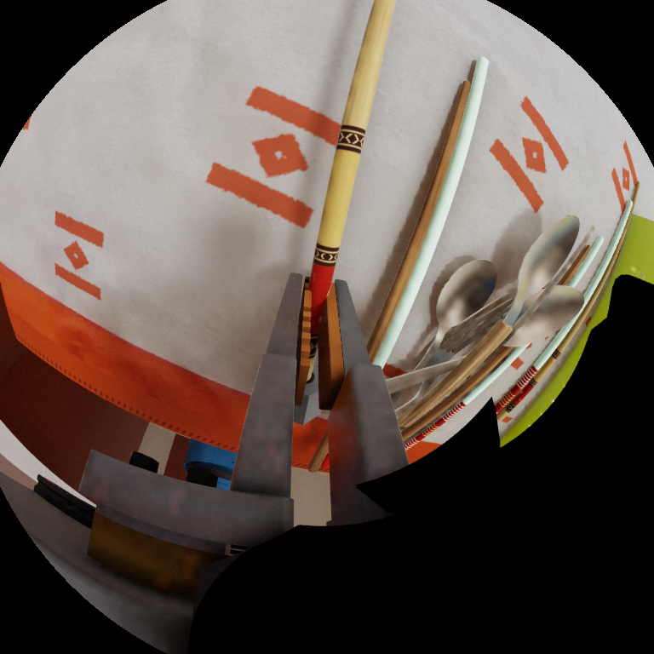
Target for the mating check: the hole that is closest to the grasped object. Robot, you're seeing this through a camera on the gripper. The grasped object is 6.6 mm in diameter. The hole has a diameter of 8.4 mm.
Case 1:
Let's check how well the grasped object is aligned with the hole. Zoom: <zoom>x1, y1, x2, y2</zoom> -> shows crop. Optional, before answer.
<zoom>250, 340, 350, 440</zoom>
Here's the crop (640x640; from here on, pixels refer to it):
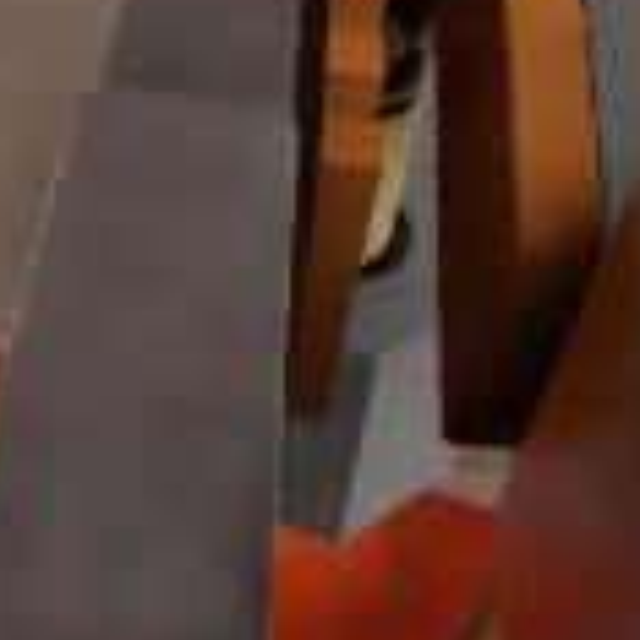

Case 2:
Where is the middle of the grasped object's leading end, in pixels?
(333, 234)

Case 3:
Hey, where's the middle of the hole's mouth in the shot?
(345, 230)

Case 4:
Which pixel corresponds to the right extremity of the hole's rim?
(413, 241)

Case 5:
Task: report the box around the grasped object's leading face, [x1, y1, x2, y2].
[277, 194, 388, 276]

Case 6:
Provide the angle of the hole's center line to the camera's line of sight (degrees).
43°

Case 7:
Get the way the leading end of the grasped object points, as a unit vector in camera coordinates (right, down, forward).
[-0.19, 0.81, 0.56]

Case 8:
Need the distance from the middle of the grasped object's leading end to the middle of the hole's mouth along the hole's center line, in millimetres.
2.5 mm

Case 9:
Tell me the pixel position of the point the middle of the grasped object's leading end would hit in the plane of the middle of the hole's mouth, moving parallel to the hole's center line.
(328, 261)

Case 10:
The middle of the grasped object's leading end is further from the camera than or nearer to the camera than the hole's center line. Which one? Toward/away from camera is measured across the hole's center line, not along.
Nearer

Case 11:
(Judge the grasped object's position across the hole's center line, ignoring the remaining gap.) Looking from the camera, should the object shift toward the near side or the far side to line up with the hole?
Far side

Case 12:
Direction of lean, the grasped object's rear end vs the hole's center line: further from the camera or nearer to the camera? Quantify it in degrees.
Further, 1°
